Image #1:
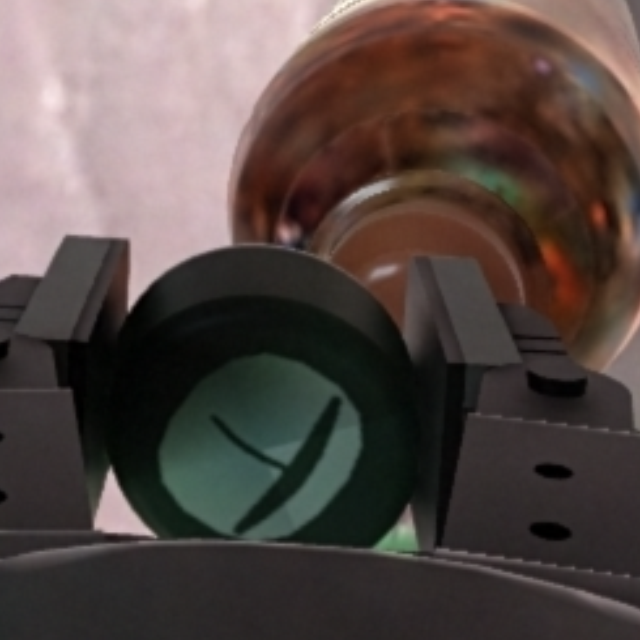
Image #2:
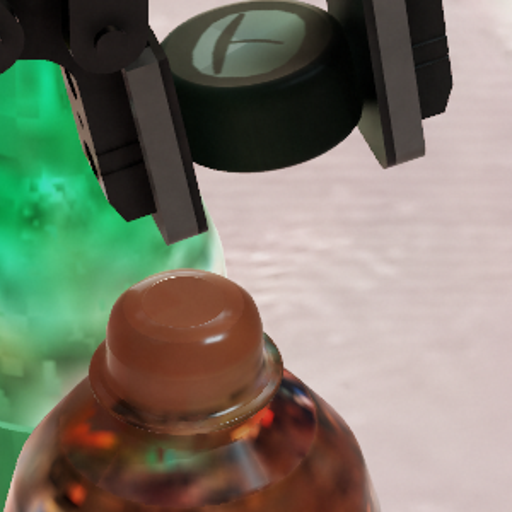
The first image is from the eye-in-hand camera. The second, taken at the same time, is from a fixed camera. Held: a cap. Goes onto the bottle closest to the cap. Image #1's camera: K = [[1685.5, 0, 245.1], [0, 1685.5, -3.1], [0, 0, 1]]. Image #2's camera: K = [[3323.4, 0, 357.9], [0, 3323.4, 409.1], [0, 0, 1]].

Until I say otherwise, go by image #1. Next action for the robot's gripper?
Swing the cap's back end 9° to the left and 3° nearer to the camera, pivoting on its leading end. Shift the cap 15 mm to the right and 3 mm further from the camera. Then guide it straight on.
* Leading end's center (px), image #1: [262, 372]
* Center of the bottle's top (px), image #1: [414, 329]
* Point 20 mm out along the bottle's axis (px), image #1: [400, 389]
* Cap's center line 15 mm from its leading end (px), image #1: [258, 445]
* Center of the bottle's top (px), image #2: [183, 301]
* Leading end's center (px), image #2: [268, 126]
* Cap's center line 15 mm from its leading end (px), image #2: [250, 45]
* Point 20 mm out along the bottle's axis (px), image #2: [179, 203]
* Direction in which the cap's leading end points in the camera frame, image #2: [0.17, 0.78, 0.60]
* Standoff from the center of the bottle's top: 36 mm
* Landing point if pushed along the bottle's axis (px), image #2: [272, 308]
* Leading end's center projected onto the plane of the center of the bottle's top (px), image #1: [311, 266]
